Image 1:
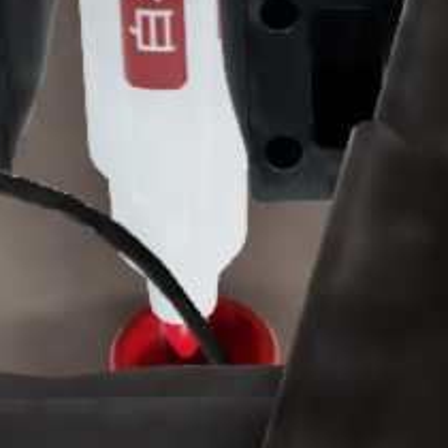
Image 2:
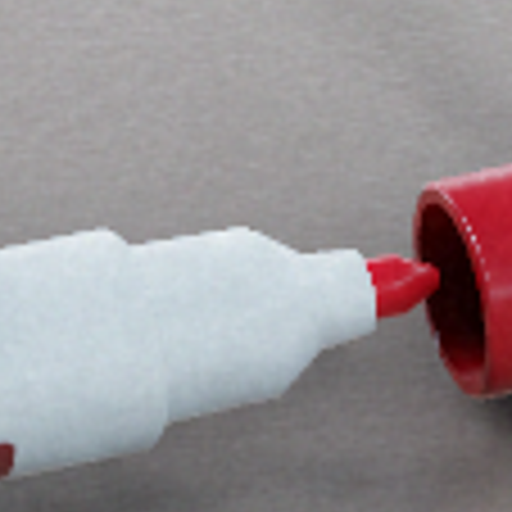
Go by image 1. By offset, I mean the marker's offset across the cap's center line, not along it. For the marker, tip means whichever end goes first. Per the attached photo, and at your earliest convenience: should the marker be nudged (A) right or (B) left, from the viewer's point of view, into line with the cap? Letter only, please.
A

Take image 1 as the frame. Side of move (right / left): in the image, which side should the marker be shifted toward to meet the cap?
Right

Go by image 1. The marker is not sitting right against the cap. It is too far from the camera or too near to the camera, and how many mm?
Too near to the camera, by 1.8 mm.

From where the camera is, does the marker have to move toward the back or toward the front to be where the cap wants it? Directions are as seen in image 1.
back

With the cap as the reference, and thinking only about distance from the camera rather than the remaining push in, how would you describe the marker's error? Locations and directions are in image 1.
Closer to the camera than the target

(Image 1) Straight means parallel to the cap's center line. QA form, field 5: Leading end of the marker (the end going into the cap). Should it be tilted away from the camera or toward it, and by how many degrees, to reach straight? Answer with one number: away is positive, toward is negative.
-2°
